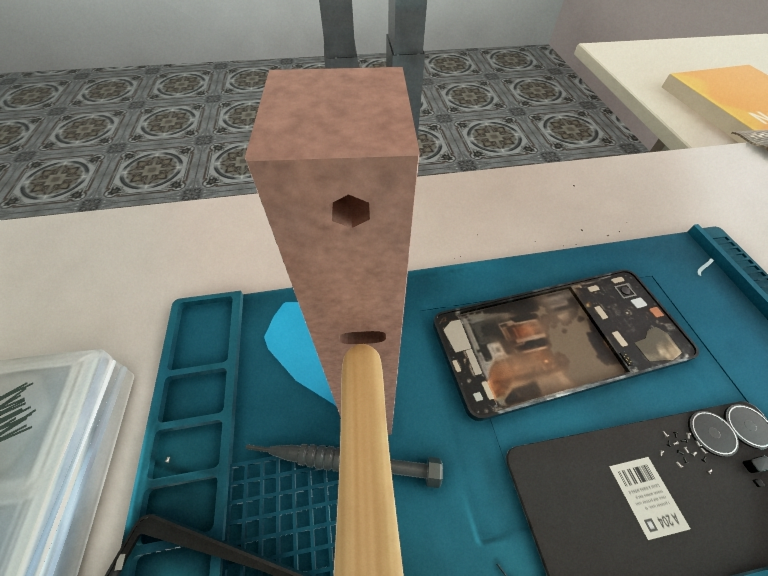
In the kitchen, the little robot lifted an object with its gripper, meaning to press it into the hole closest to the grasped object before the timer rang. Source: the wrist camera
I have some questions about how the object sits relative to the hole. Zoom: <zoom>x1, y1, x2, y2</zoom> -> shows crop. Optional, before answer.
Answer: <zoom>220, 270, 440, 490</zoom>
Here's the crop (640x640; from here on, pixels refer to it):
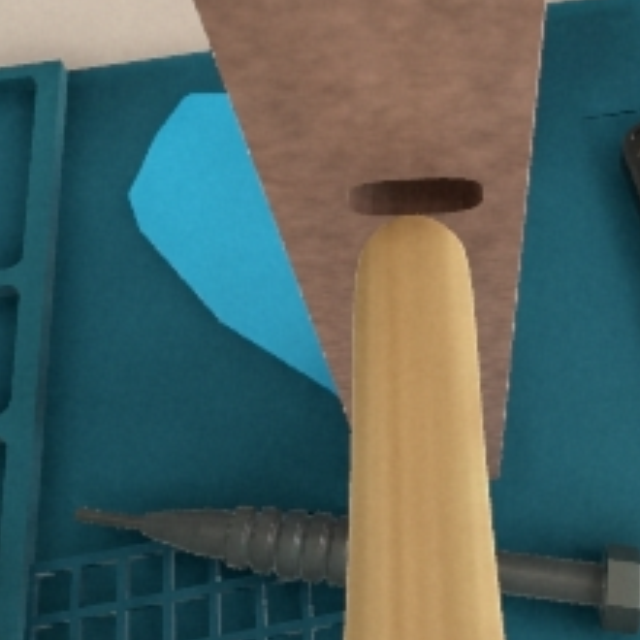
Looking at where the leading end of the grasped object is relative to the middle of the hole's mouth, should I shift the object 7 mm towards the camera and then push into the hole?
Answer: Not yet. That move goes the wrong way. Swing the object's rear end 8.0 degrees away from the camera, pivoting on its leading end. Shift the object 7 mm away from the camera. Then guide it straight in.
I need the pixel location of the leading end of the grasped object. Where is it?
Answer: (411, 222)
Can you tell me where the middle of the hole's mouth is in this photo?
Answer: (415, 197)
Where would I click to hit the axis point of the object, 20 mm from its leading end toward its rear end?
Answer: (418, 441)
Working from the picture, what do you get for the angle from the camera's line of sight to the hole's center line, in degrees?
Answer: 63.2
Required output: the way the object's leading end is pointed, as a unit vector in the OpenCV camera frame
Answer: [-0.07, -0.73, 0.68]
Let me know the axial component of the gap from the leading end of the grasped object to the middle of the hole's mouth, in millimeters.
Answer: 6
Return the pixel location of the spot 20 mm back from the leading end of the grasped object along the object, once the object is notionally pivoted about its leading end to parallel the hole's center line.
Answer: (417, 453)
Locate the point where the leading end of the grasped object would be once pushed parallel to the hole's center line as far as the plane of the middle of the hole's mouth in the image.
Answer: (409, 165)
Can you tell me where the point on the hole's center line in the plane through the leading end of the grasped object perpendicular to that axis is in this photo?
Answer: (417, 251)
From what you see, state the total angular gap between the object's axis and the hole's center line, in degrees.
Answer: 8.0
